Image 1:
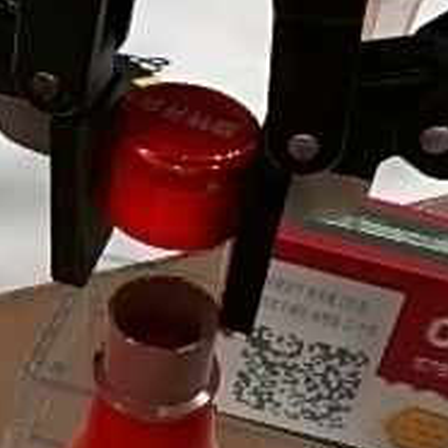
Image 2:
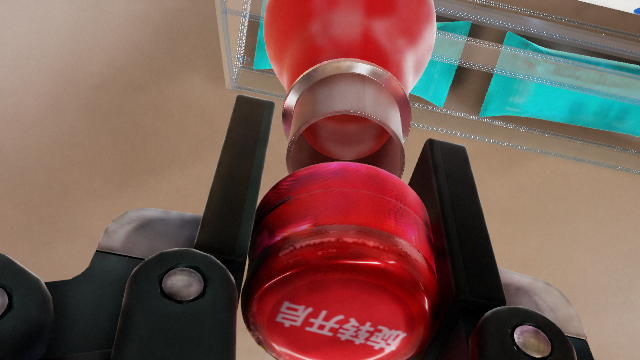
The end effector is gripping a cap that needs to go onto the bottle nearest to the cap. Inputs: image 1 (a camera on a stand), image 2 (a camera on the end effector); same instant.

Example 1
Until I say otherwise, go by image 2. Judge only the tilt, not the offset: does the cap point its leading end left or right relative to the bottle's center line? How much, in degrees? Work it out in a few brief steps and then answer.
Leading end at [340, 229]
10 mm back along its center line: [340, 276]
If it were straight, that would be at [339, 271]
The difference has a component of 1.8 px right
At about 6.79 px/mm, that's 1.8 / 6.79 = 0.3 mm
Its back end leans asin(0.3 / 10) = 2° that way, so its leading end points left
=> left, 2 degrees
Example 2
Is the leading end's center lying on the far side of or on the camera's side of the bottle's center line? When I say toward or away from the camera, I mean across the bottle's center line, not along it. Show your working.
Image 2: leading end at [340, 229], bottle at [345, 163]
Image 1: leading end at [174, 202], bottle at [164, 309]
Let g be the gap along the axis, d the offset away from image 2's camera, and s the offset to the right in image 2
s ≈ -0.4 mm
In image 2 it looks 10.6 mm out along the axis: 0.54 g + 0.84 d = 10.6
In image 1 it looks 20.4 mm out along the axis: 0.74 g - 0.67 d + 0.03 s = 20.4
Solving: g = 24.7 mm, d = -3.2 mm
=> camera's side
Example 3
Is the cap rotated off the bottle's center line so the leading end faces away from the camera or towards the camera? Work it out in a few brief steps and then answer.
Leading end at [340, 229]
10 mm back along its center line: [340, 276]
If it were straight, that would be at [339, 271]
The difference has a component of 4.4 px away from the camera
At about 5.03 px/mm, that's 4.4 / 5.03 = 0.9 mm
Its back end leans asin(0.9 / 10) = 5° that way, so its leading end points towards the camera
=> towards
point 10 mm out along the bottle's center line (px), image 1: [168, 273]
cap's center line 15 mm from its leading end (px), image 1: [185, 136]
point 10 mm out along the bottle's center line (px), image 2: [344, 192]
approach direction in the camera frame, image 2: [0.05, -0.56, 0.83]
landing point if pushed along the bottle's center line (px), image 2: [343, 149]
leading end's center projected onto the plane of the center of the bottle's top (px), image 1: [163, 299]
